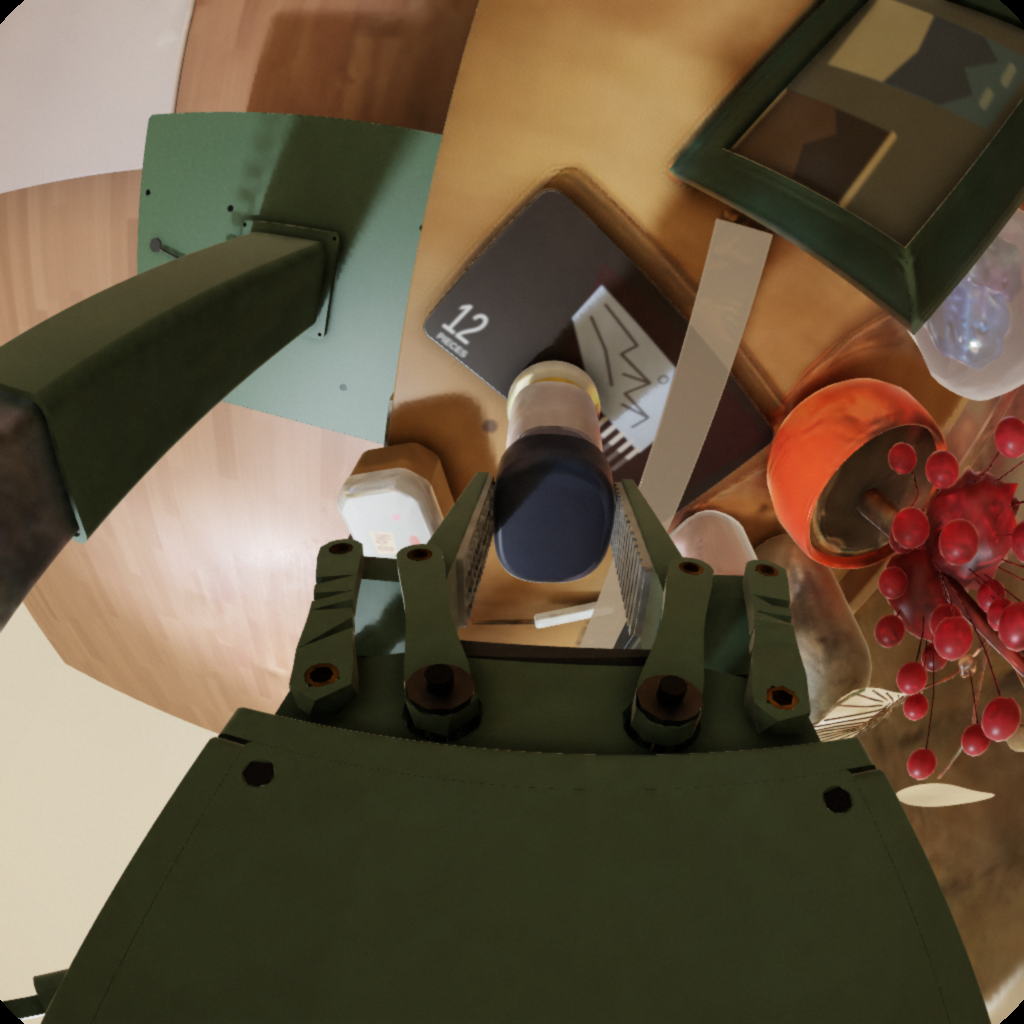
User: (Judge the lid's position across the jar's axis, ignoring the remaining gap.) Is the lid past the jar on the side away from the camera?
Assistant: No
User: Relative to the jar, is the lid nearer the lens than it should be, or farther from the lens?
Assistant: Nearer
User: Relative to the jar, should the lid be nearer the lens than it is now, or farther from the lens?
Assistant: Farther
